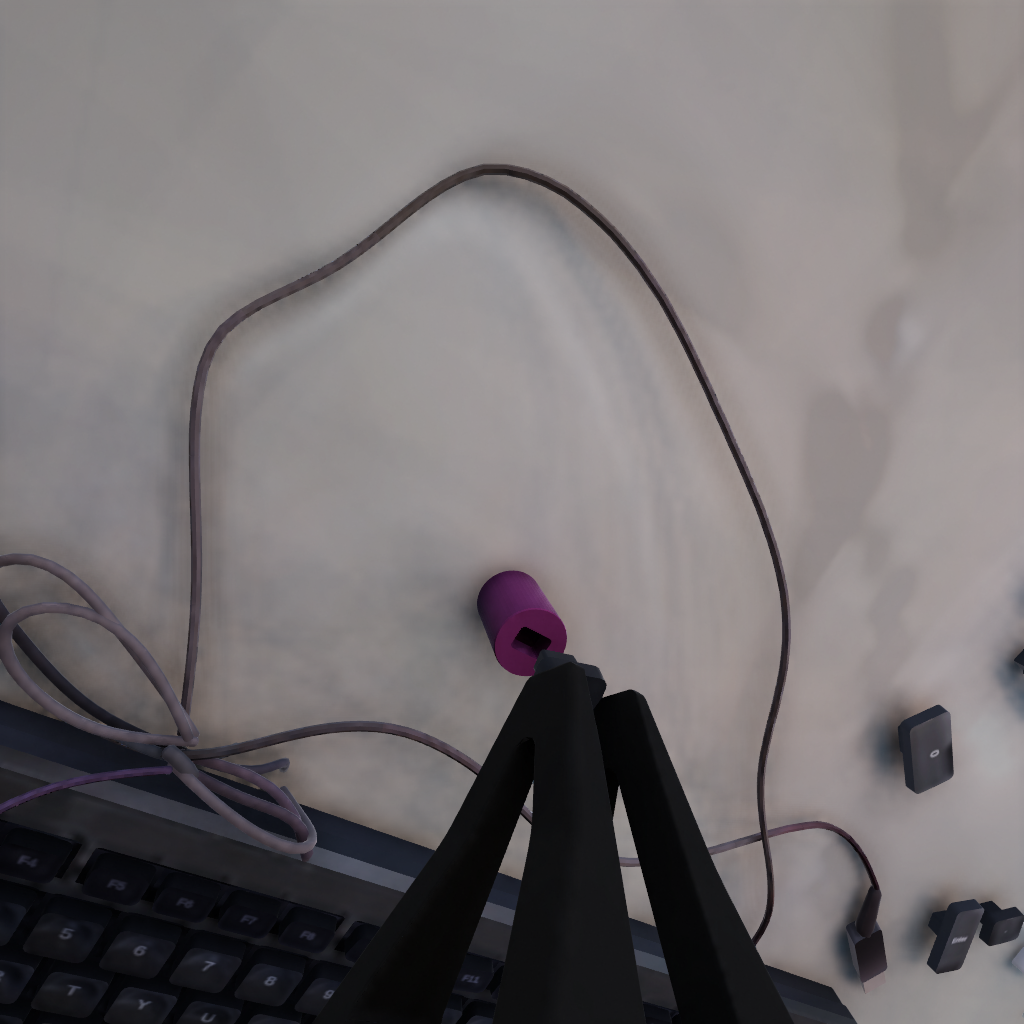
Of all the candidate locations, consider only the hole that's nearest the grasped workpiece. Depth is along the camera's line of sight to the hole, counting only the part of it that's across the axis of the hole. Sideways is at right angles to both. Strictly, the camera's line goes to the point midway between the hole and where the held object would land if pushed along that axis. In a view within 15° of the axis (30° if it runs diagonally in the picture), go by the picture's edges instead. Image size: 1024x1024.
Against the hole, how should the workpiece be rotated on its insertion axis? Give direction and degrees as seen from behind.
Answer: Clockwise 13°
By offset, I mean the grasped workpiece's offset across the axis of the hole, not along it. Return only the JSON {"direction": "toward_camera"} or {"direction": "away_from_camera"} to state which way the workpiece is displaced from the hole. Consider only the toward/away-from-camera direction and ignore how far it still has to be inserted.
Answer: {"direction": "toward_camera"}
